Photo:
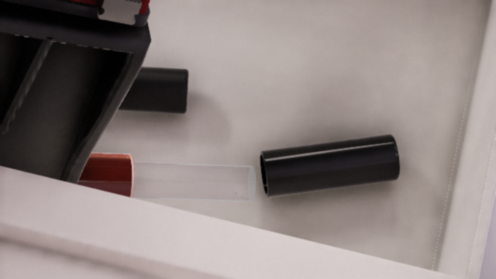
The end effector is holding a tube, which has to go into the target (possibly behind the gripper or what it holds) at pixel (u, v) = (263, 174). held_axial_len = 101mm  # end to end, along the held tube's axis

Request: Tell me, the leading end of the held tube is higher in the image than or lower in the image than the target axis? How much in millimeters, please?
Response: Lower, 2 mm
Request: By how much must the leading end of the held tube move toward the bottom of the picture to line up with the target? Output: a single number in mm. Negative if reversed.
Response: -2
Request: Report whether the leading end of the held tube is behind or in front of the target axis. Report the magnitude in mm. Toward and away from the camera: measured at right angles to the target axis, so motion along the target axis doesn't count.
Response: Hard to tell from this view: somewhere between 2 mm in front and 10 mm behind. A closer look or another angle would help.
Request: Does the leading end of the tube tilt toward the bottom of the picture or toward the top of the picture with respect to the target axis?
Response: Down
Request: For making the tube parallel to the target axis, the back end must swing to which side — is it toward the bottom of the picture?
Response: Yes
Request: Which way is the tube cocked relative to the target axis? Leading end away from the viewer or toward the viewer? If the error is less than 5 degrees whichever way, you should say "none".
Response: Away
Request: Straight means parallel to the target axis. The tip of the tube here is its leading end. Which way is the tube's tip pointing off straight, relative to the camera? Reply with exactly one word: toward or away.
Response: away
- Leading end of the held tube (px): (251,183)
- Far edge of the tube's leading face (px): (247,183)
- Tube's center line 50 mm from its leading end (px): (80,178)
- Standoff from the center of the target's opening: 4 mm
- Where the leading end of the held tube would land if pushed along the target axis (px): (263,182)
